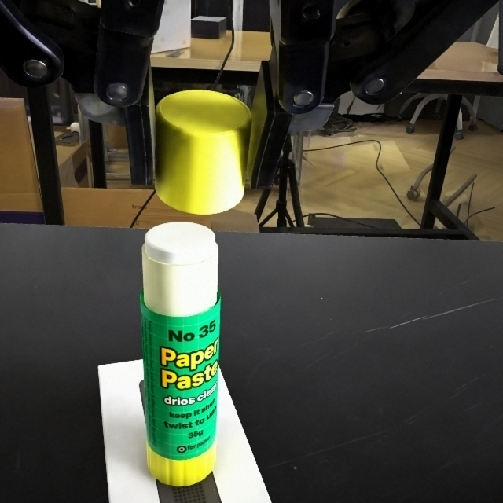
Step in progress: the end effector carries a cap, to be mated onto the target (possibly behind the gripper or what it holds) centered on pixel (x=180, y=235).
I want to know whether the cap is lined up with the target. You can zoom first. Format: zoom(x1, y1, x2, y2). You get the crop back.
zoom(60, 60, 330, 330)
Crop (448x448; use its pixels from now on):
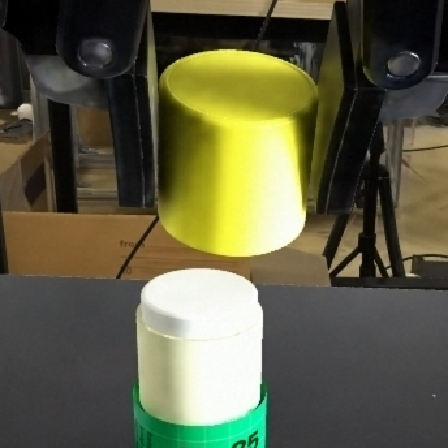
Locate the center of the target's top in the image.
(199, 290)
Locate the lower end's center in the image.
(232, 212)
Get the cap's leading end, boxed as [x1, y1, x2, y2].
[157, 172, 304, 257]
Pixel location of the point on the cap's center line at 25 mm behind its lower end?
(238, 103)
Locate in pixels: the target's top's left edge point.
(140, 290)
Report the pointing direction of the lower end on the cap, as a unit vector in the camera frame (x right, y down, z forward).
[-0.11, 0.75, 0.65]
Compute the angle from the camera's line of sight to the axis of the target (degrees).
65°
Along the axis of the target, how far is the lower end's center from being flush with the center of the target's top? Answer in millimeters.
17.2 mm
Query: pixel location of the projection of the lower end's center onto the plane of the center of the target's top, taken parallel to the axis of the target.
(231, 287)
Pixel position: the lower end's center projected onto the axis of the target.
(199, 214)
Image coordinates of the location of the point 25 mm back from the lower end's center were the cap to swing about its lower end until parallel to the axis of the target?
(233, 91)
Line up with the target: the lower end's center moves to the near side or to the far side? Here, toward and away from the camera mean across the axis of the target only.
near side
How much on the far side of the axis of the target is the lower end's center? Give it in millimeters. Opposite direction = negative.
1.7
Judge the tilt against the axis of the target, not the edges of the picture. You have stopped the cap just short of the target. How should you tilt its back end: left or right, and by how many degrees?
Left, 2°
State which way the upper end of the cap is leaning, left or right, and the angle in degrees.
Right, 2 degrees
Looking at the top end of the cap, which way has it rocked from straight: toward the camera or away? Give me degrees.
Toward the camera, 14°
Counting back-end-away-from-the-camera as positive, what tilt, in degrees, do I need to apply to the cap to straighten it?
14 degrees
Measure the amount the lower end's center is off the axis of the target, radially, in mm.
7.0 mm
